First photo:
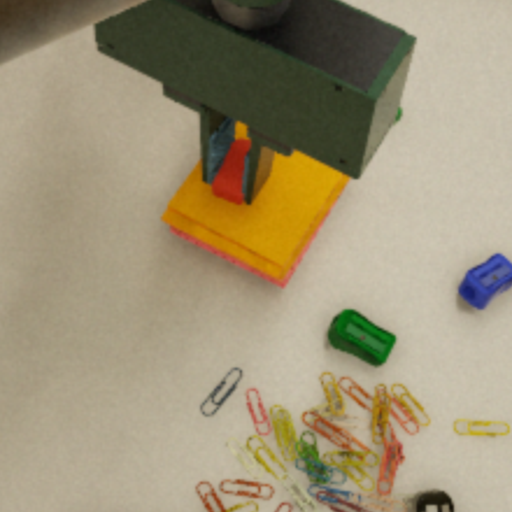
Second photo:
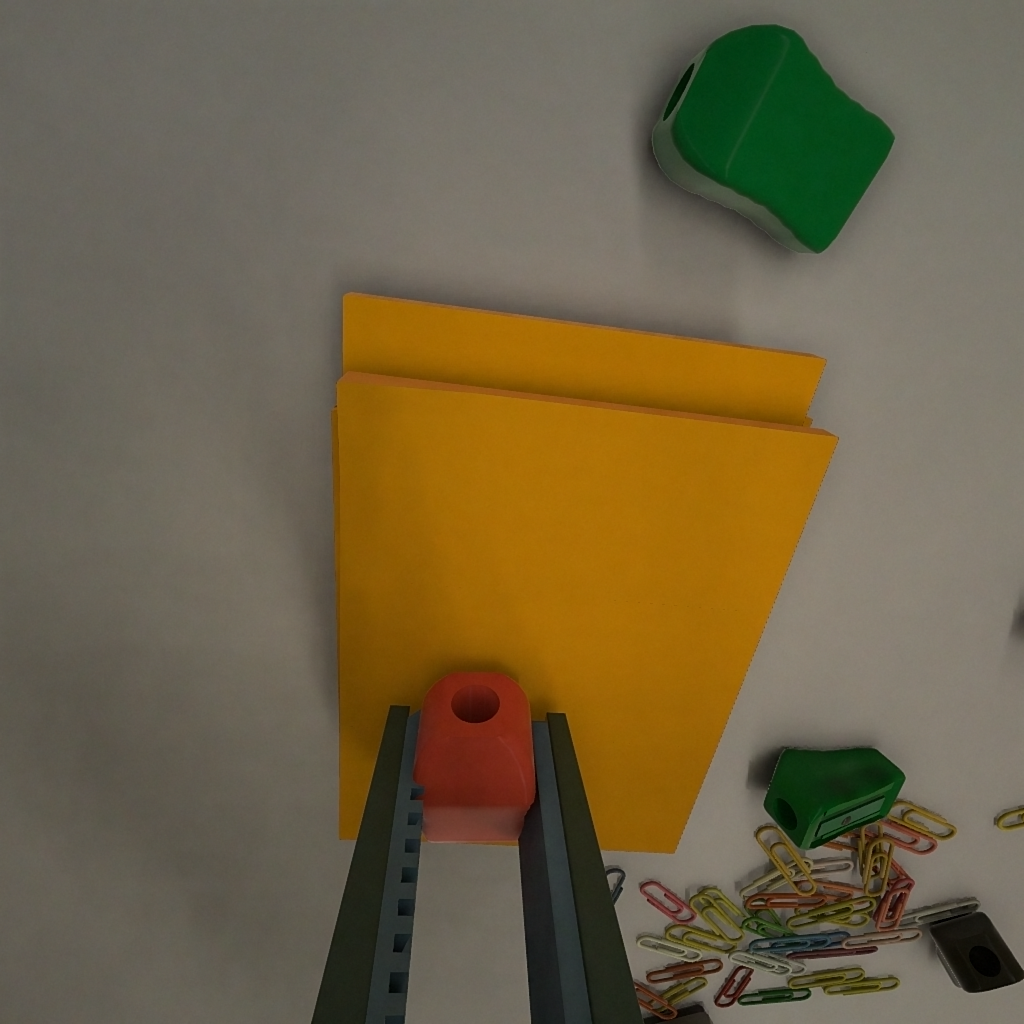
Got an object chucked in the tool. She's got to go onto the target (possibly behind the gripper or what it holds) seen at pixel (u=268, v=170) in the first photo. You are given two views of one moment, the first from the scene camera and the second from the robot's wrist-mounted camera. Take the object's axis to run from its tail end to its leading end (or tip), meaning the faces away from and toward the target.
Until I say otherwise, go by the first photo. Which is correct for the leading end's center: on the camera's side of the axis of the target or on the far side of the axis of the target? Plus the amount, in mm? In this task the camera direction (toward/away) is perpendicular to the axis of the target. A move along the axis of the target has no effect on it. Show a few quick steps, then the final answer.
The first photo: leading end at (239, 176), target at (268, 170)
The second photo: leading end at (476, 738), target at (547, 671)
Let g be the gap along the axis, d the offset away from the first photo's camera, and s the offset to the right in the first photo
s ≈ -16.9 mm
In the first photo it looks -4.6 mm out along the axis: 0.53 g + 0.84 d + 0.02 s = -4.6
In the second photo it looks 10.4 mm out along the axis: 0.67 g - 0.73 d - 0.15 s = 10.4
Solving: g = 3.7 mm, d = -7.4 mm
Final answer: 7.4 mm to the camera's side

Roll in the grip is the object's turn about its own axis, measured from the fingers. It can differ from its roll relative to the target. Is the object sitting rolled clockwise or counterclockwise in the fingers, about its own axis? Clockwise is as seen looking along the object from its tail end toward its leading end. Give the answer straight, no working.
counterclockwise

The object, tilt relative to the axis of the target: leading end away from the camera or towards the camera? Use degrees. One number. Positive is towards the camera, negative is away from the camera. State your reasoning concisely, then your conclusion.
If it were straight, the object would be seen about 32° from end-on
It's seen about 28° from end-on
Its tail end leans 32 - 28 = 4° towards the camera, so its leading end points away from the camera
Final answer: -4

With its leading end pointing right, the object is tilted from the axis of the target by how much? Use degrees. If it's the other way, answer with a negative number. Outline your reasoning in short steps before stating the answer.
Leading end at (239, 176)
10 mm back along its center line: (238, 167)
If it were straight, that would be at (239, 166)
The difference has a component of 0.6 px left
At about 1.76 px/mm, that's 0.6 / 1.76 = 0.3 mm
Its tail end leans asin(0.3 / 10) = 2° that way, so its leading end points right
Final answer: +2

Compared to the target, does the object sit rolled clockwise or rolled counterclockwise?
counterclockwise

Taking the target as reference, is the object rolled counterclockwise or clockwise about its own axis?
counterclockwise

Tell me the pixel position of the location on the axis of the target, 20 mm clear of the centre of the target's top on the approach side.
(270, 151)

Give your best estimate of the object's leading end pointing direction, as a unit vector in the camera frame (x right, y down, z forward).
[0.04, 0.48, 0.88]

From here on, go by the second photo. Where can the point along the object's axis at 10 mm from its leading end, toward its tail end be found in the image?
(474, 786)

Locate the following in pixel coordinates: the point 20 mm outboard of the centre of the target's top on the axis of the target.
(559, 760)

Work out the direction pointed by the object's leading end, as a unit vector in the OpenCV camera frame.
[-0.03, -0.50, 0.86]

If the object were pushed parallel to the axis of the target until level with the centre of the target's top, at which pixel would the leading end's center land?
(476, 723)

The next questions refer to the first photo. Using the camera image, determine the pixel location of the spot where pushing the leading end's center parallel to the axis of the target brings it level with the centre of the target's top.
(238, 179)

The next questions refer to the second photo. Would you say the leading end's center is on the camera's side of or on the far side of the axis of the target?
far side
